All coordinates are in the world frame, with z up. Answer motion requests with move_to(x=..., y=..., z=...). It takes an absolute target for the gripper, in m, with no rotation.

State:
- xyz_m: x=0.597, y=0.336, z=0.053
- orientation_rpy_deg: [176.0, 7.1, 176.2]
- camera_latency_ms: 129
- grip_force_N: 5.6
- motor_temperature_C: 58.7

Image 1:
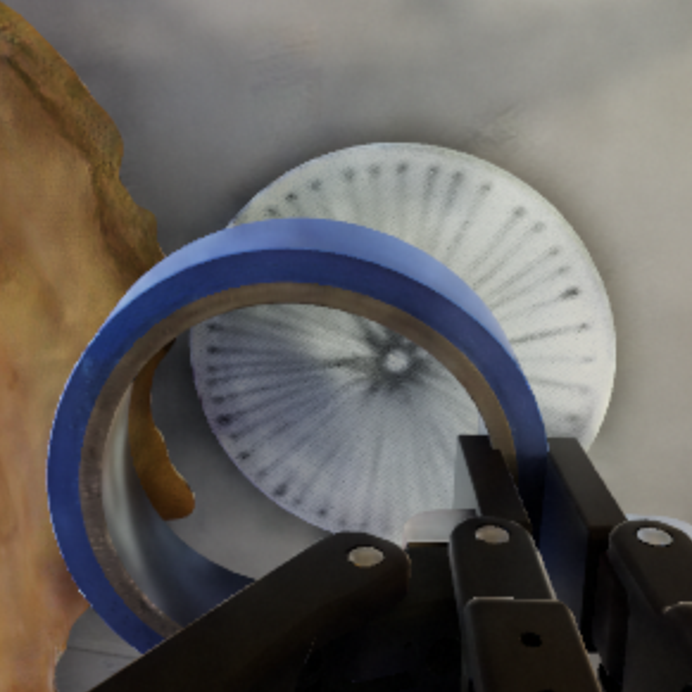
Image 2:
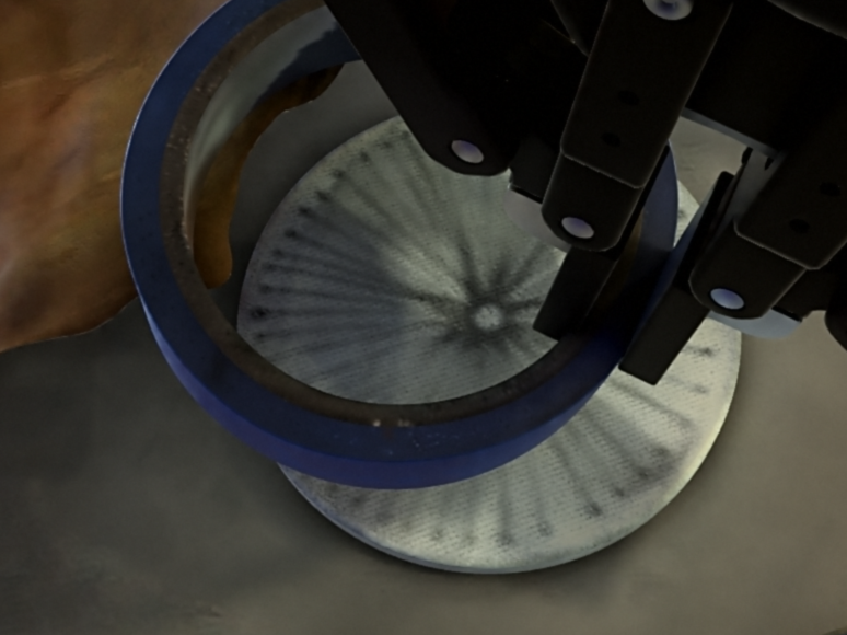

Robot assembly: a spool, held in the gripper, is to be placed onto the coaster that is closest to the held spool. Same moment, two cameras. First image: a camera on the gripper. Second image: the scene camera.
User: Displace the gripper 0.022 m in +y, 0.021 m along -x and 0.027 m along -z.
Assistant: move_to(x=0.576, y=0.358, z=0.026)
